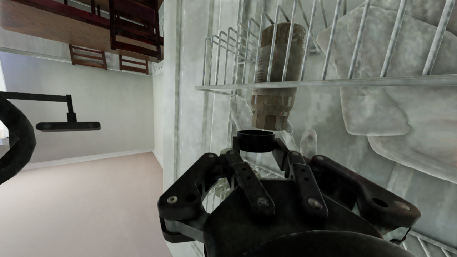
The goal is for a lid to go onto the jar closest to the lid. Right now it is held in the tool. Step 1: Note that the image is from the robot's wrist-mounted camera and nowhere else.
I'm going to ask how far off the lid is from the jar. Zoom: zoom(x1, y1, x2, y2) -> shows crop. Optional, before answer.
zoom(200, 90, 300, 190)
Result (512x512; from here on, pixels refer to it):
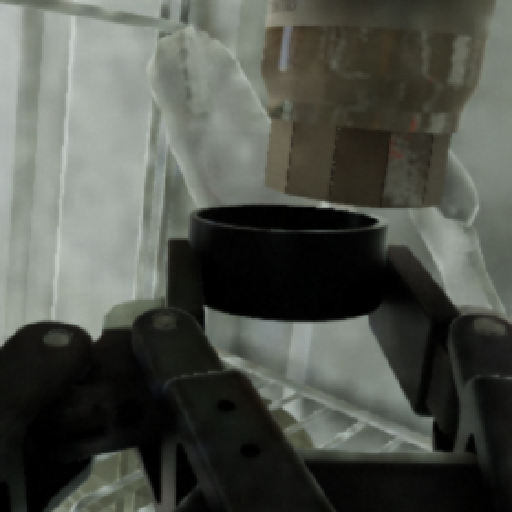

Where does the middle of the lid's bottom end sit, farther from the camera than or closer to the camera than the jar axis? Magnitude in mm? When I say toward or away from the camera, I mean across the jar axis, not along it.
Can't tell exactly from this view: probably between 11.0 mm closer and 1.0 mm farther. I'd look again from closer, or from another side.

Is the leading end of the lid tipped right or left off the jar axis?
left

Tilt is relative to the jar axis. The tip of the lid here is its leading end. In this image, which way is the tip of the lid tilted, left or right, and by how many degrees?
Left, 4.8 degrees

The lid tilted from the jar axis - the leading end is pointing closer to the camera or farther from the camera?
farther

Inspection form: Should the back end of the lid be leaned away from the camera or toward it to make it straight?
The back end should be leaned 3.0° away from the camera.

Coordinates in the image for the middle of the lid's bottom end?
(285, 216)

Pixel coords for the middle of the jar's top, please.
(349, 192)

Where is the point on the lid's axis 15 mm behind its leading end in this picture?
(283, 280)

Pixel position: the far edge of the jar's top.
(347, 180)

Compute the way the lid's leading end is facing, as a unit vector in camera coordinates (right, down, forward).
[0.01, -0.99, -0.12]

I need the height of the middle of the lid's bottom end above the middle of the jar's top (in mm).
6.7 mm

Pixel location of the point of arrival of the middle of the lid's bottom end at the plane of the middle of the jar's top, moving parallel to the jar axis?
(289, 187)

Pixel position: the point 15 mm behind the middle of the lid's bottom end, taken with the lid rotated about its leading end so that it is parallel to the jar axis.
(278, 278)

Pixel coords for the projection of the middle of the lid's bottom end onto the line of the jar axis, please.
(345, 220)
